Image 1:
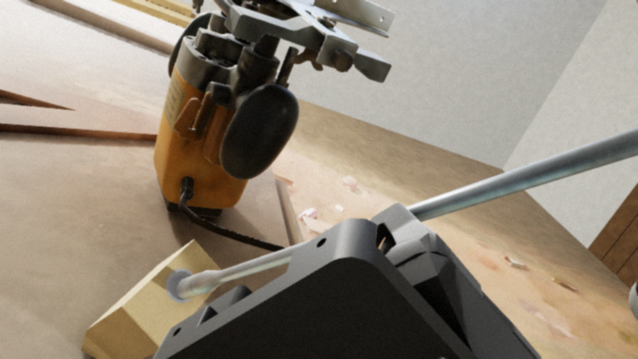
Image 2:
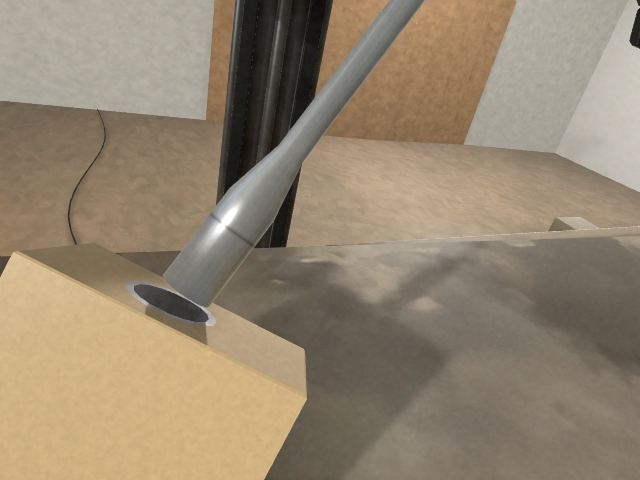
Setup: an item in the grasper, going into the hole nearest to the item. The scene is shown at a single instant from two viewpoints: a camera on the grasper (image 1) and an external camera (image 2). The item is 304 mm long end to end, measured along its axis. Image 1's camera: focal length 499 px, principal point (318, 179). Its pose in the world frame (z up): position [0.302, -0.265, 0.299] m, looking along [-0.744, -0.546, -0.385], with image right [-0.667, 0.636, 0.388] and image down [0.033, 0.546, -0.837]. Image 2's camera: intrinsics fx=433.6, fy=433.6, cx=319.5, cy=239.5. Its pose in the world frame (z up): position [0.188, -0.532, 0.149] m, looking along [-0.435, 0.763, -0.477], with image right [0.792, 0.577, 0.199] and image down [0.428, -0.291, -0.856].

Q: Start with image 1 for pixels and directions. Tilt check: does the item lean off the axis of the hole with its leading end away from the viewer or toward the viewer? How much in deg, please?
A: away, 6°

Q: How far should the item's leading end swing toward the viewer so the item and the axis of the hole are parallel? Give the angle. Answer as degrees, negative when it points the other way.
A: 6

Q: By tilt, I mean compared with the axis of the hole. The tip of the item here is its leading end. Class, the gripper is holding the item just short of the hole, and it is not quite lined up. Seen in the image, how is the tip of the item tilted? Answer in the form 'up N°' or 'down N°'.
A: up 6°

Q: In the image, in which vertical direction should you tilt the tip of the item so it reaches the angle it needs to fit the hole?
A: Down

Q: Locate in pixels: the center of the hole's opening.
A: (181, 285)

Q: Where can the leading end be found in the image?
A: (186, 288)

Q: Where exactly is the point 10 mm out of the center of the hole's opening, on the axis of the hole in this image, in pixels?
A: (189, 280)

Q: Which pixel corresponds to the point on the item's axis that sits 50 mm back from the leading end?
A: (224, 274)

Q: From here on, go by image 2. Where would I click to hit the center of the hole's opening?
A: (172, 302)

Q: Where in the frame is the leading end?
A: (185, 291)

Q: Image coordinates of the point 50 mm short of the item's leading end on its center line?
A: (291, 145)

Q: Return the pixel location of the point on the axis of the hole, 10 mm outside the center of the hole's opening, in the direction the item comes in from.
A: (189, 269)

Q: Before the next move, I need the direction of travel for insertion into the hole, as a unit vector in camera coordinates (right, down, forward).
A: [-0.47, 0.88, 0.02]

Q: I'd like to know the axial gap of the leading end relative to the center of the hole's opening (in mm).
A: 3 mm

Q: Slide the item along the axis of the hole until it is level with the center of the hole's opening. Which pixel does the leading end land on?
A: (180, 302)

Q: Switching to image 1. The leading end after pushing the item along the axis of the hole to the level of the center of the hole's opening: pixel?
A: (183, 290)
